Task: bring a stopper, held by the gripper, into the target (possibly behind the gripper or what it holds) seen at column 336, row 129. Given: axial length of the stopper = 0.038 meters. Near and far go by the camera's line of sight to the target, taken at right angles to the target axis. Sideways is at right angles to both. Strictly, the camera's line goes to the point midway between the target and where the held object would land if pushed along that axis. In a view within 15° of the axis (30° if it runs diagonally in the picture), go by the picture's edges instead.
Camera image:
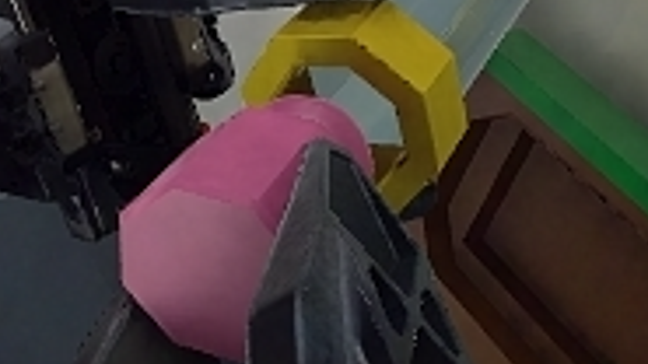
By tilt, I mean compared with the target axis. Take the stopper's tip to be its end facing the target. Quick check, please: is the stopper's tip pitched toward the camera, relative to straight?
No
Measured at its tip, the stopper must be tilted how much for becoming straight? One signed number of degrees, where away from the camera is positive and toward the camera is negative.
-10.9°
